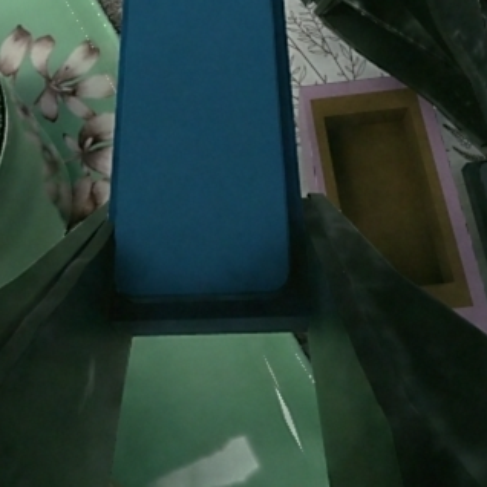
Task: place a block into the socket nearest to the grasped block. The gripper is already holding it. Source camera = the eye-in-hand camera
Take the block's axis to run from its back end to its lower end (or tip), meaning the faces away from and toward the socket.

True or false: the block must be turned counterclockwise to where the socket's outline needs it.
True
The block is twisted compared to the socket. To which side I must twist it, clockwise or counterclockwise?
Counterclockwise
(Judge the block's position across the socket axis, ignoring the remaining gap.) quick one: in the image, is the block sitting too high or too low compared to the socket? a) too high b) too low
b
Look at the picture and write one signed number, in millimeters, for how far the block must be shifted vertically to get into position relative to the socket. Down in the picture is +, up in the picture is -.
-25 mm
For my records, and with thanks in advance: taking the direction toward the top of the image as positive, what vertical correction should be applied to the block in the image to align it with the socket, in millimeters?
+25 mm
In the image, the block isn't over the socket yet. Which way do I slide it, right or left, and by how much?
Right, 52 mm
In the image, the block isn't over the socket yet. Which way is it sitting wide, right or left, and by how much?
Left, 52 mm
